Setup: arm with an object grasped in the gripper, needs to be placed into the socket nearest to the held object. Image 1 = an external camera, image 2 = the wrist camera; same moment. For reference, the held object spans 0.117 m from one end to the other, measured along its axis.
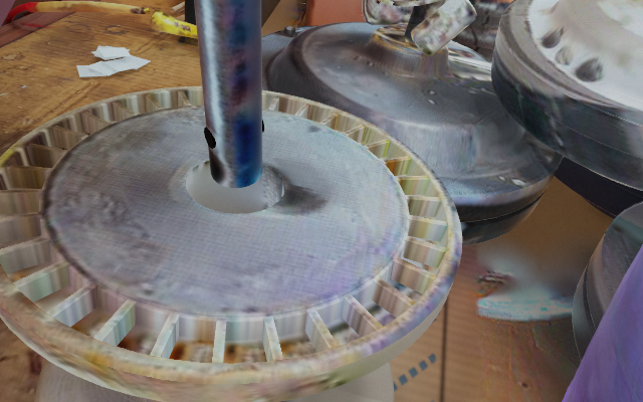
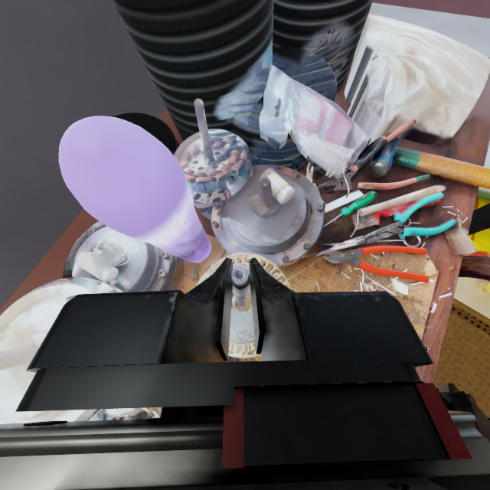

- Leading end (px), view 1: (236, 171)
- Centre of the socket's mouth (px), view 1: (236, 183)
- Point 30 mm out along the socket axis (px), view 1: (241, 82)
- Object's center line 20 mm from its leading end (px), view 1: (233, 110)
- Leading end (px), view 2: (241, 300)
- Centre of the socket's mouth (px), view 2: (242, 301)
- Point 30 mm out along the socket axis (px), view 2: (238, 300)
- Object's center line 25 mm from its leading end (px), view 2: (241, 297)
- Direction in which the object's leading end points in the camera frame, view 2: [0.00, 0.42, 0.91]
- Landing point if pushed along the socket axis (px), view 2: (242, 300)
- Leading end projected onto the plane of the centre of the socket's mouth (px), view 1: (236, 184)

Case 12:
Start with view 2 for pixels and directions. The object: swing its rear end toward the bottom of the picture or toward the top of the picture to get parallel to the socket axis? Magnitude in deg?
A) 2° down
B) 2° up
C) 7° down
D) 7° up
C

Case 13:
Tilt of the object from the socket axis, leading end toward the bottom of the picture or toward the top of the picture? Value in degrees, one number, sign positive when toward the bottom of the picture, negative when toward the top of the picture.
7

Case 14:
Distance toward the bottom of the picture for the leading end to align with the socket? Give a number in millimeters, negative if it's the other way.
0.3

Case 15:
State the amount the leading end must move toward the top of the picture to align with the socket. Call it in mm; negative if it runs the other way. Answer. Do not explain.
-0.3

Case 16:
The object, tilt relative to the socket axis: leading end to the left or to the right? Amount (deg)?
Left, 6°

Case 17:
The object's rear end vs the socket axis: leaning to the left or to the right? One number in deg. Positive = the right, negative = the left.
6

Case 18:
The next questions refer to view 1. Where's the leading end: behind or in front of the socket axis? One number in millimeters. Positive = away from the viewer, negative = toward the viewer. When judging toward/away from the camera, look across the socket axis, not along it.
-0.3
